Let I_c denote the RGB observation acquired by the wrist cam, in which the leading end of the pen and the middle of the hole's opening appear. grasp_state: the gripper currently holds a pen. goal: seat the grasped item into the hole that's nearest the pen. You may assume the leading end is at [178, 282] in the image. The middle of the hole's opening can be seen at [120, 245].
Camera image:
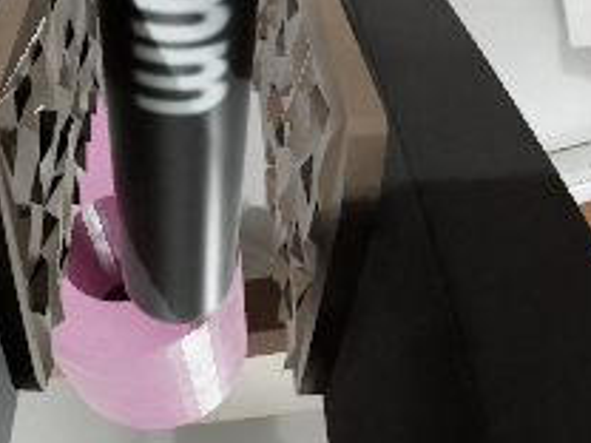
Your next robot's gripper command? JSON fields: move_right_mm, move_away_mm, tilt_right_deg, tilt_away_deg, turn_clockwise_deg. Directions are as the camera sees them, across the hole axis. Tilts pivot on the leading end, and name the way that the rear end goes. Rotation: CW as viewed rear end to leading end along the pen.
{"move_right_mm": -6.7, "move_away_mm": 9.9, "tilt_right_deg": -7, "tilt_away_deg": -5, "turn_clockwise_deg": 0}
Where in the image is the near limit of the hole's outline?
[135, 299]
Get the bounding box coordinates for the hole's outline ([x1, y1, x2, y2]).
[59, 193, 182, 302]
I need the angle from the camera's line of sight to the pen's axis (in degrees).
32°
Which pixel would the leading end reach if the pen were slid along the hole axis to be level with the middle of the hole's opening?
[179, 288]
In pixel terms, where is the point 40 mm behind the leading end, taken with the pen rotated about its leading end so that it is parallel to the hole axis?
[139, 115]
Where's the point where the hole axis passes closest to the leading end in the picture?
[117, 239]
